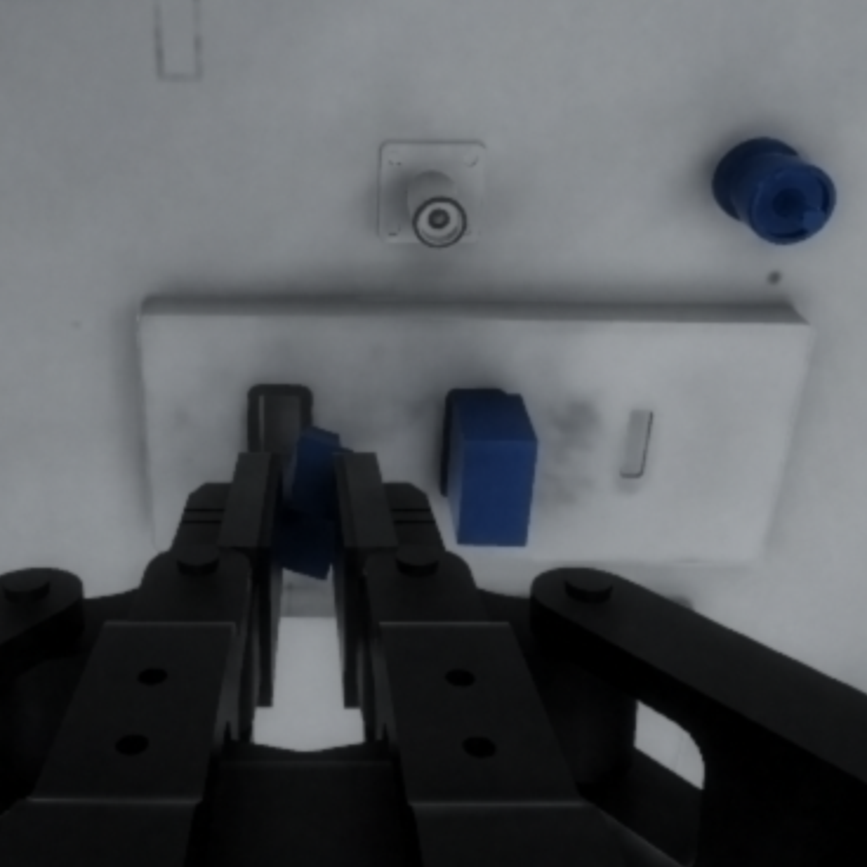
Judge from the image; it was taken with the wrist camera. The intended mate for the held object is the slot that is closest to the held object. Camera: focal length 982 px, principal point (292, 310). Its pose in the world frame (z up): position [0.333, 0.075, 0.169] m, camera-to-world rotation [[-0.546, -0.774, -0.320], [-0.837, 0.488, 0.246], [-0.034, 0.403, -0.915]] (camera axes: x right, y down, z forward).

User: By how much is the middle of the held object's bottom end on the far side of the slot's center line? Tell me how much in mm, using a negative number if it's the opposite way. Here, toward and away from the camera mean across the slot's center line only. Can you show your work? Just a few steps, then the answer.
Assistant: Leading end at (306, 474), slot at (280, 441)
Gap along the axis ≈ 7.4 mm
Pushed straight in, it lands at (307, 452)
Its miss has a component of 8.5 px away from the camera
Scale that way ≈ 4.69 px/mm
Offset = 8.5 / 4.69 = 1.8 mm
Answer: 1.8
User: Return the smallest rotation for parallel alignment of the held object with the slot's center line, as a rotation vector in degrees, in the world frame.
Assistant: [-7, -8, 0]
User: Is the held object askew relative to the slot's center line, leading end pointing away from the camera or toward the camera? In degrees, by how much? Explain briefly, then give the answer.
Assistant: If it were straight, the held object would be seen about 33° from end-on
It's seen about 23° from end-on
Its tail end leans 33 - 23 = 10° toward the camera, so its leading end points away from the camera
Answer: away, 10°
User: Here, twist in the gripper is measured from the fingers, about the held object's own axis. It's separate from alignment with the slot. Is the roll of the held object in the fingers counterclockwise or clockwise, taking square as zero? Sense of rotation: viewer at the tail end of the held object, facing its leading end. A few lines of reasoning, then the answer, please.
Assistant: Across its leading end, its midline runs from (289, 469) to (324, 479)
Square in the fingers, that would run from (288, 474) to (325, 474)
So it's rolled about 18° clockwise
Answer: clockwise
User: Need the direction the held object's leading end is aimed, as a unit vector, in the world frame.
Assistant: [-0.14, 0.12, -0.98]
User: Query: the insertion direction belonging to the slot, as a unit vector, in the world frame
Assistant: [0.00, 0.00, -1.00]
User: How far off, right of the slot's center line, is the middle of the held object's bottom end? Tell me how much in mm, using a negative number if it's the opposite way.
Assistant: 5.2
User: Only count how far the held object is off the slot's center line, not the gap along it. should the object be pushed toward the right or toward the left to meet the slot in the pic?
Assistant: toward the left
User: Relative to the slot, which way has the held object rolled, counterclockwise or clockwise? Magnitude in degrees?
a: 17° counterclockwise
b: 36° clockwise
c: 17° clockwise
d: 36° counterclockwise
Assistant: c
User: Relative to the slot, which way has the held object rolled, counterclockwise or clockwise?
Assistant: clockwise
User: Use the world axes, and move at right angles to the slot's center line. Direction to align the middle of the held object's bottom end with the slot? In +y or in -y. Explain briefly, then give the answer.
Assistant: Move right ≈ -5.2 mm, along [-0.59, -0.81, 0.00]
Move away from the camera ≈ -1.8 mm, along [-0.81, 0.59, 0.00]
y: -5.2 × -0.81 + -1.8 × 0.59 = 3.2 mm
Answer: +y
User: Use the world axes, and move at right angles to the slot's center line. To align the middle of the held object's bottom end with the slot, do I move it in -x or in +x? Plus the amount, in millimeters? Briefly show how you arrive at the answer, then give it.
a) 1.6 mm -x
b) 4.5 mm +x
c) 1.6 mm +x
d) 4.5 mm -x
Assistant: Move right ≈ -5.2 mm, along [-0.59, -0.81, 0.00]
Move away from the camera ≈ -1.8 mm, along [-0.81, 0.59, 0.00]
x: -5.2 × -0.59 + -1.8 × -0.81 = 4.5 mm
Answer: b
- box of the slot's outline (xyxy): [259, 394, 300, 486]
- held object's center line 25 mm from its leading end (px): (307, 539)
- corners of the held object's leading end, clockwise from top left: (304, 423), (339, 434), (308, 524), (274, 514)
